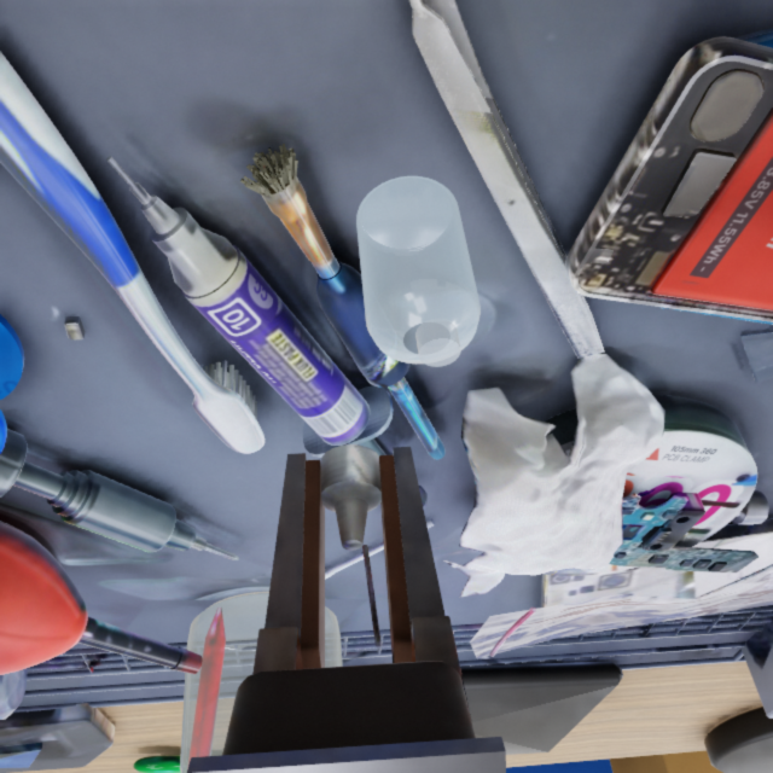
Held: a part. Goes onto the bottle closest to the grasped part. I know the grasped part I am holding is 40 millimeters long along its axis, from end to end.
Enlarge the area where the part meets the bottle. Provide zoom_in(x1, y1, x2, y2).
zoom_in(100, 290, 460, 650)
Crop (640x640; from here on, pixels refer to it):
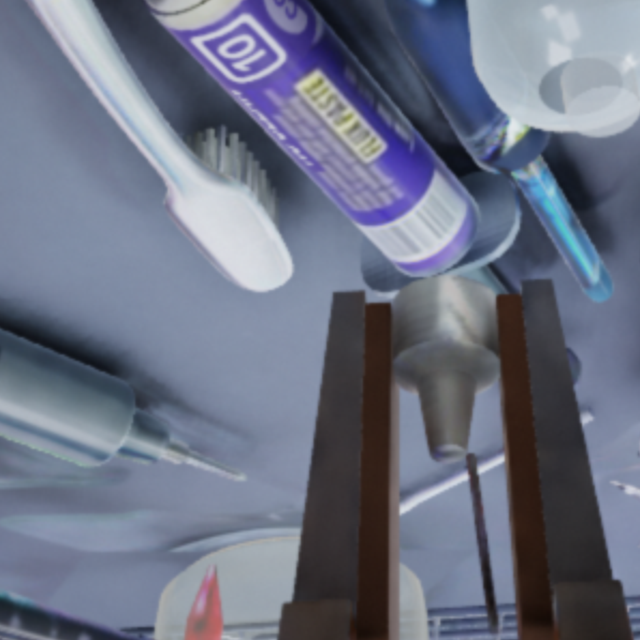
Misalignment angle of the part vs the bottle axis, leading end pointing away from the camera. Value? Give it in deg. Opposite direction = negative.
1
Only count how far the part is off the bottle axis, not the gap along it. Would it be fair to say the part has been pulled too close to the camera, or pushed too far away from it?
pushed
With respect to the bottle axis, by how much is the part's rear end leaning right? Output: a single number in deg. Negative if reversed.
-3
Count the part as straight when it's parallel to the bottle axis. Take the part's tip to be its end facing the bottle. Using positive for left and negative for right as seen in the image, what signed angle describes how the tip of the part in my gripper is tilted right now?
-3°
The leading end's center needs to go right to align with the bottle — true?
Yes
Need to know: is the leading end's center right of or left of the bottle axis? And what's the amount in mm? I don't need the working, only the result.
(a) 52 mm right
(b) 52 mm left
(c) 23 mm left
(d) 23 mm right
c
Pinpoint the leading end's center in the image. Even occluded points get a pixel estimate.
(445, 307)
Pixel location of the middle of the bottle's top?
(603, 112)
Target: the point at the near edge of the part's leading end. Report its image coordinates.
(438, 275)
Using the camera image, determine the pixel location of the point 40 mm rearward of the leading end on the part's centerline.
(450, 629)
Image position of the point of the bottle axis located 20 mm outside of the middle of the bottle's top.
(627, 236)
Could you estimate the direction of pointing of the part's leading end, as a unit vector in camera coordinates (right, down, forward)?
[-0.04, -0.76, 0.64]
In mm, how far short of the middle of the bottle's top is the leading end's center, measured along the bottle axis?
24 mm
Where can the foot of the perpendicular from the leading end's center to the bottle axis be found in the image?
(631, 260)
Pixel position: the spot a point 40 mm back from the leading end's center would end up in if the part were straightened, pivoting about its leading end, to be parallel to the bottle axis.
(472, 628)
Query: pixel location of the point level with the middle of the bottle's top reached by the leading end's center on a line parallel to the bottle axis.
(432, 157)
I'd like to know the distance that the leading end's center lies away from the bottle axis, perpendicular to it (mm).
23 mm
